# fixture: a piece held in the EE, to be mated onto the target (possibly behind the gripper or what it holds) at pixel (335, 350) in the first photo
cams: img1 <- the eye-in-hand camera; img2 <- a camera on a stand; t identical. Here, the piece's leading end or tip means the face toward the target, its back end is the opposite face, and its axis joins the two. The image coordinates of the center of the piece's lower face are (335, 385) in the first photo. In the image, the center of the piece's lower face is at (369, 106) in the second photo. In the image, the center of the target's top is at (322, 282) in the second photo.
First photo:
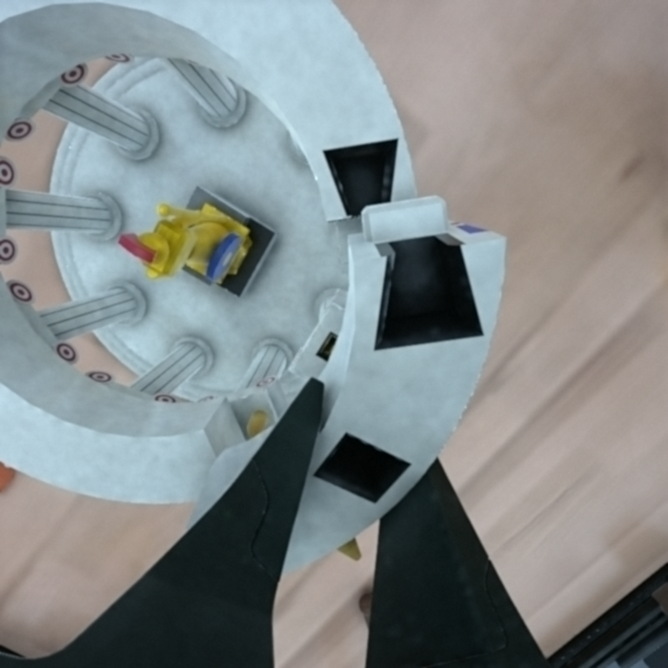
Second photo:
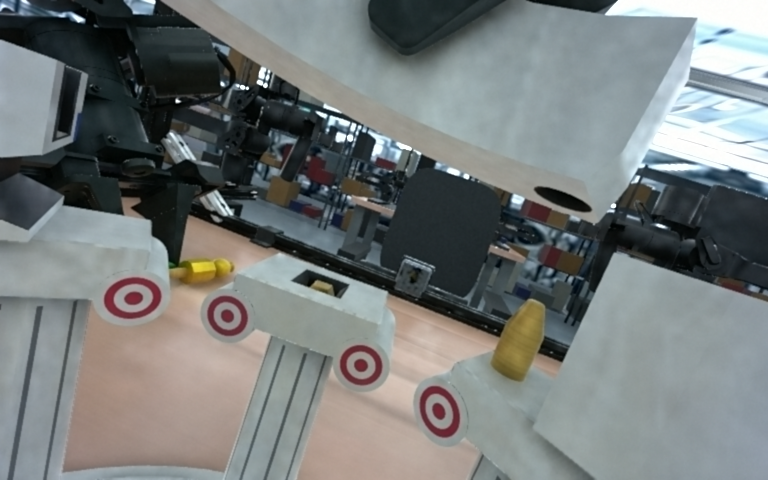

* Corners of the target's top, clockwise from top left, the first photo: (332, 302), (380, 331), (338, 395), (291, 368)
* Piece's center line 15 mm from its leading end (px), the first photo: (335, 416)
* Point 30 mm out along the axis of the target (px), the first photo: (335, 377)
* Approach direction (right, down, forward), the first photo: [0.00, -0.26, 0.97]
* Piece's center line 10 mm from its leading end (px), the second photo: (390, 63)
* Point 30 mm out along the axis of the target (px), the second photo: (361, 160)
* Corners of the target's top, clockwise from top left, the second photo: (233, 270), (277, 251), (389, 291), (382, 324)
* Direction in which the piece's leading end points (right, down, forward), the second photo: [-0.46, 0.89, 0.07]
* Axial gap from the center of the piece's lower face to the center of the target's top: 41.3 mm
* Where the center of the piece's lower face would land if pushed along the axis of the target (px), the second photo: (314, 281)
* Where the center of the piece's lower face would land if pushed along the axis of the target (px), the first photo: (335, 345)
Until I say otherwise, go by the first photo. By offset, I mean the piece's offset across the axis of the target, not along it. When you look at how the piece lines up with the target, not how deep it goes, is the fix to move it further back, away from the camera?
Yes
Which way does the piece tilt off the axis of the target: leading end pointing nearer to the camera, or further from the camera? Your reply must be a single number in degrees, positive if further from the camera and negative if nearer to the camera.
-10
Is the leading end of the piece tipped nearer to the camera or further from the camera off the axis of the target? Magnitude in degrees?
10° nearer
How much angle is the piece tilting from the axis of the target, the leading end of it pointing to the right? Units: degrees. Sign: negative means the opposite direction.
0
